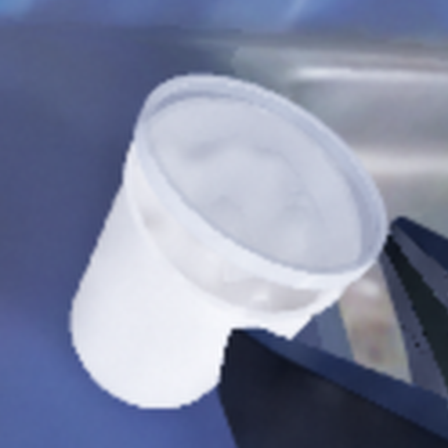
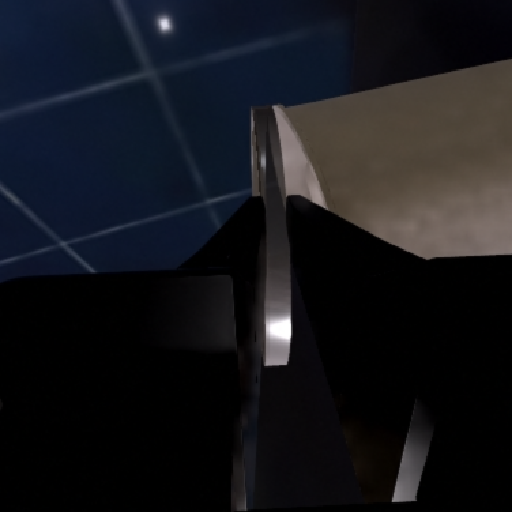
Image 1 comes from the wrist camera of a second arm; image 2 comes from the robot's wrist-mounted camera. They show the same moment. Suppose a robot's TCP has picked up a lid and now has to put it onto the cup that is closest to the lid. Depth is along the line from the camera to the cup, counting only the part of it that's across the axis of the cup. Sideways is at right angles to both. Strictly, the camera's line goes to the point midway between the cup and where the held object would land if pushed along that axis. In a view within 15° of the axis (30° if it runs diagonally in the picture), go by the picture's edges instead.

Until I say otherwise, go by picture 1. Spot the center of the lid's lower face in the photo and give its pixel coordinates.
(261, 179)
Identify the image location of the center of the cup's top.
(249, 200)
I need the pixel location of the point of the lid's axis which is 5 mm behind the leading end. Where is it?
(266, 171)
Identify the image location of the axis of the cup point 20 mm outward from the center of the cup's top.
(268, 173)
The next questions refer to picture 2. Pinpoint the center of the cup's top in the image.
(303, 222)
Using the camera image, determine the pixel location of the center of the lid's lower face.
(274, 229)
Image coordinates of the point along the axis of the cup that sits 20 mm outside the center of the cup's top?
(262, 234)
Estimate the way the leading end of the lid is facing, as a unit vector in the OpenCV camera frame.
[1.00, -0.05, 0.01]
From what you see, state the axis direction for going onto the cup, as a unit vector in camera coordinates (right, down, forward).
[0.96, -0.28, 0.04]
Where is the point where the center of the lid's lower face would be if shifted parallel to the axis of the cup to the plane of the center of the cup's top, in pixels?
(302, 221)
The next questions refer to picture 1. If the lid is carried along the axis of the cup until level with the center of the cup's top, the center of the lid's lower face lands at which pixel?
(248, 198)
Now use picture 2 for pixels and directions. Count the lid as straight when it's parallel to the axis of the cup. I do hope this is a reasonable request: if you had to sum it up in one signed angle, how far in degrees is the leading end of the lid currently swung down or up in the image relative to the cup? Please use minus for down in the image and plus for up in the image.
-14°
